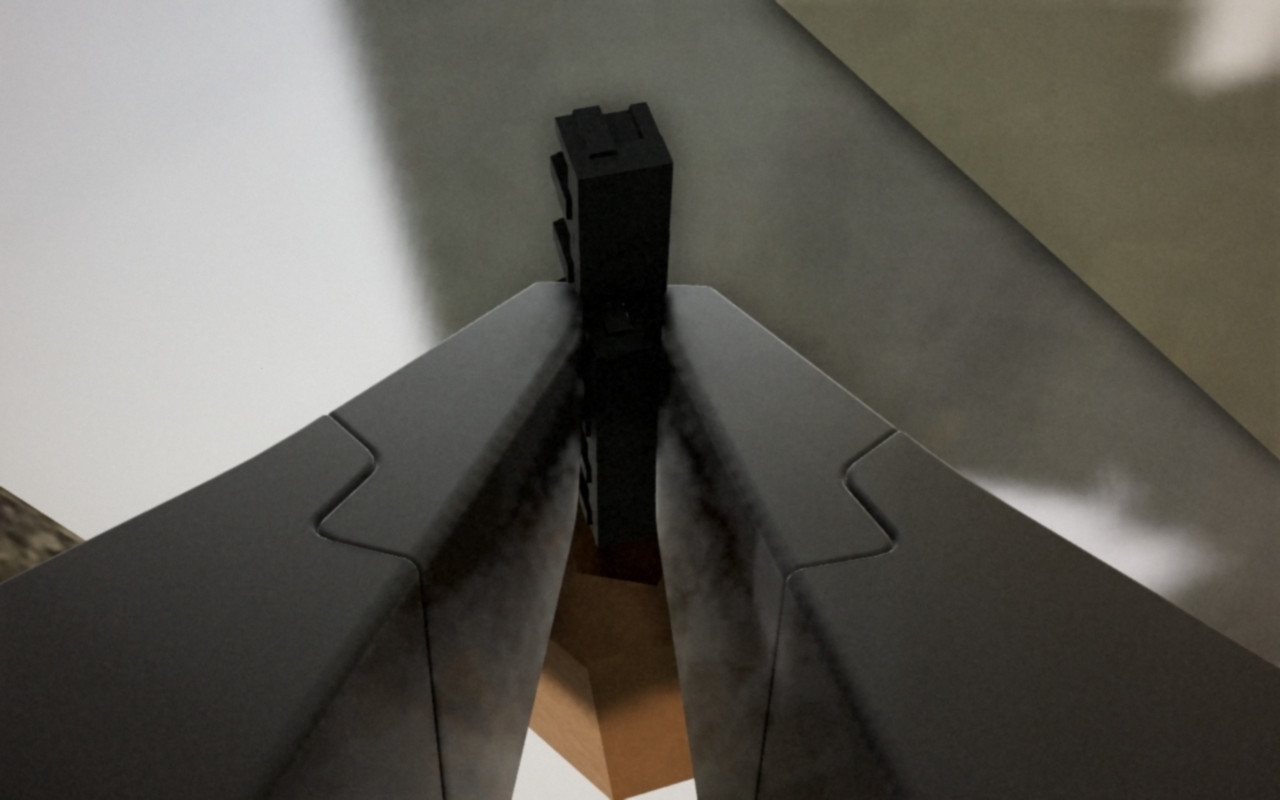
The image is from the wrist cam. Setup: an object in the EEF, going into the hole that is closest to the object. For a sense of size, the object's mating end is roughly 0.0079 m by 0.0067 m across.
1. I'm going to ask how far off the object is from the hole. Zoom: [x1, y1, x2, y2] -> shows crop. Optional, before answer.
[380, 160, 870, 650]
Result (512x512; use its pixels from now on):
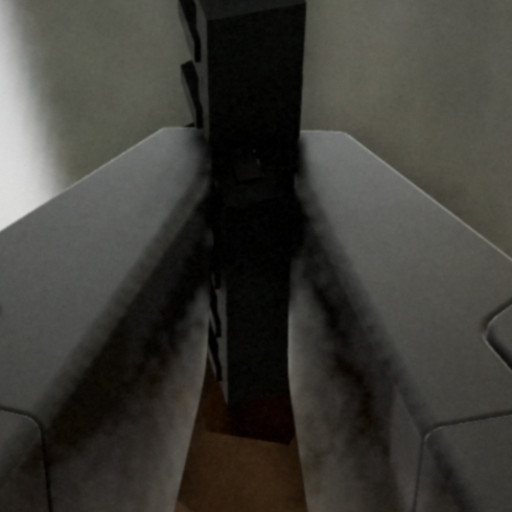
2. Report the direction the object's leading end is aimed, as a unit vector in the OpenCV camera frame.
[-0.02, 0.61, 0.79]
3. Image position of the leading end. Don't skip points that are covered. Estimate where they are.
(255, 368)
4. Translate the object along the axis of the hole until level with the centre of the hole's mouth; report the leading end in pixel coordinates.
(256, 381)
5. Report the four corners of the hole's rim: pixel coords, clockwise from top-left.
(218, 360), (313, 375), (293, 445), (195, 429)
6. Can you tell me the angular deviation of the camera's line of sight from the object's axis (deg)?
33
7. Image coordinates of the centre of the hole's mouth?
(255, 402)
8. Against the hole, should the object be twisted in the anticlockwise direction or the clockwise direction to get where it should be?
clockwise
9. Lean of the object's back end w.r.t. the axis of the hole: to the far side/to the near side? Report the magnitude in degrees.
6 degrees to the near side
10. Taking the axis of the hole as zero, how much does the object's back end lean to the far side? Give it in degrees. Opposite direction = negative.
-6
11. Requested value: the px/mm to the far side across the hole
9.0
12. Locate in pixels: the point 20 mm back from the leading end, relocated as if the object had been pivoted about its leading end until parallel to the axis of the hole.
(233, 214)
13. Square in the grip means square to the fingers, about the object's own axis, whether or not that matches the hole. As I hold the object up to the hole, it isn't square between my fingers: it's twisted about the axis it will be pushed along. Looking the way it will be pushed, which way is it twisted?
Counterclockwise
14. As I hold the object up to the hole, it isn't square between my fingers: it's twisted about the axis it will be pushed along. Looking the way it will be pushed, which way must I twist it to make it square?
Clockwise
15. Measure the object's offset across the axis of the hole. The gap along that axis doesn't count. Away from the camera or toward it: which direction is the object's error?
Away from the camera.
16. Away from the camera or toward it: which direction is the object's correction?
Toward the camera.
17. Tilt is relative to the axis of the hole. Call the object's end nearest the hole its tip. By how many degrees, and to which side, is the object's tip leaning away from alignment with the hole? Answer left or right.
5 degrees, left
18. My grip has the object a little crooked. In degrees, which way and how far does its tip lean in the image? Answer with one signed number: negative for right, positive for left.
5°
